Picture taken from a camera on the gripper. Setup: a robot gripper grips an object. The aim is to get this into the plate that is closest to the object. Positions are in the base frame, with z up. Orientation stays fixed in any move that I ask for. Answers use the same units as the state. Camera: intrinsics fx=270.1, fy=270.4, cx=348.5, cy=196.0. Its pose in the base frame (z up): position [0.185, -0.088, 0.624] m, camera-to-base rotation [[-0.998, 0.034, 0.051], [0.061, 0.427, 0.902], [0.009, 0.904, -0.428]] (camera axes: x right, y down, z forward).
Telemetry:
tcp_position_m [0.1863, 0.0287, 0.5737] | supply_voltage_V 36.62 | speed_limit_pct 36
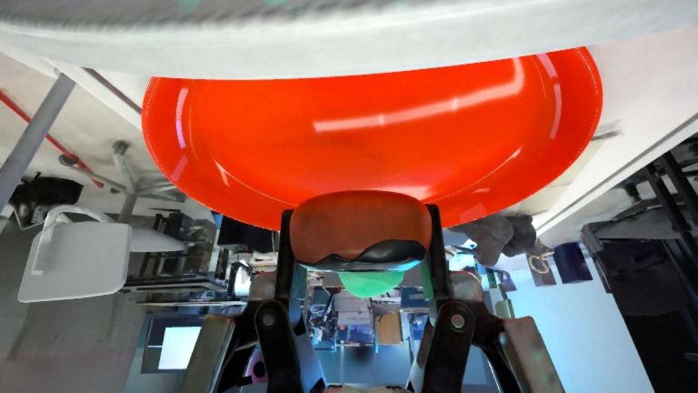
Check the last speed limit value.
36%
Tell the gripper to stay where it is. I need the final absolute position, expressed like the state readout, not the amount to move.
[0.1863, 0.0287, 0.5737]
